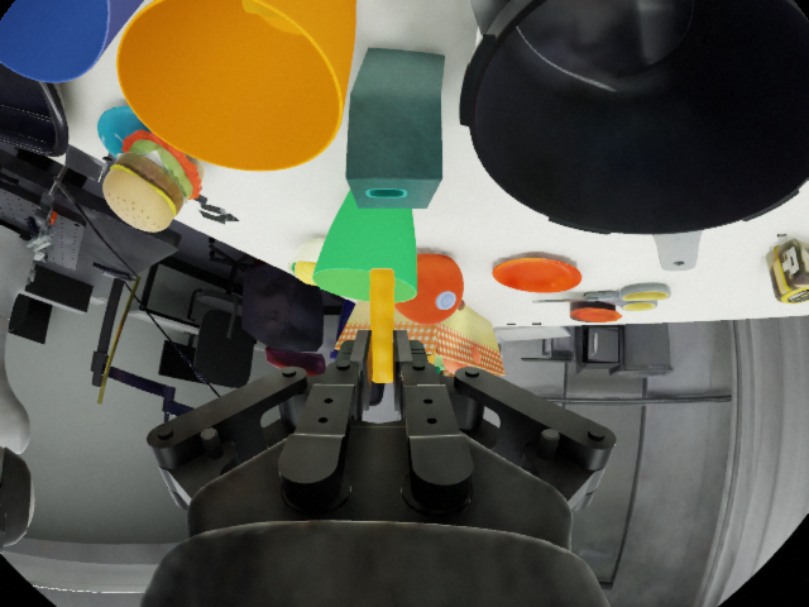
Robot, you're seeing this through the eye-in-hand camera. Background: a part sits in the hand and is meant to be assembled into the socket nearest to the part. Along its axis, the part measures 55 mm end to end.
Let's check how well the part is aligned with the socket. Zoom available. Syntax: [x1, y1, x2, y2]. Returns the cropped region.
[270, 170, 510, 410]
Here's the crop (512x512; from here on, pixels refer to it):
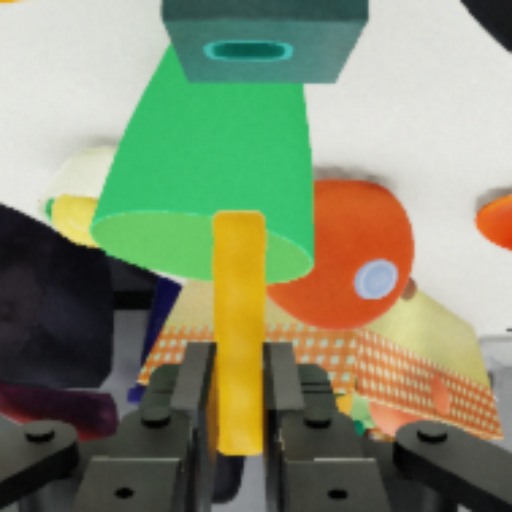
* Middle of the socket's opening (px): (248, 51)
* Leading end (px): (238, 211)
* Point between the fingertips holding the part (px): (240, 395)
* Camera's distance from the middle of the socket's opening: 15.7 cm
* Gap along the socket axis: 34.3 mm
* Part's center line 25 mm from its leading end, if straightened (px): (238, 328)
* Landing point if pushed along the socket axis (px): (241, 55)

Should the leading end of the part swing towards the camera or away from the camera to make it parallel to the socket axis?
Away

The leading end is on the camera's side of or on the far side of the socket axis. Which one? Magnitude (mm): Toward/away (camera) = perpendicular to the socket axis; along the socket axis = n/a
Unclear from this view: somewhere between 2.0 mm to the camera's side and 8.0 mm to the far side. I'd look again from closer, or from another side.
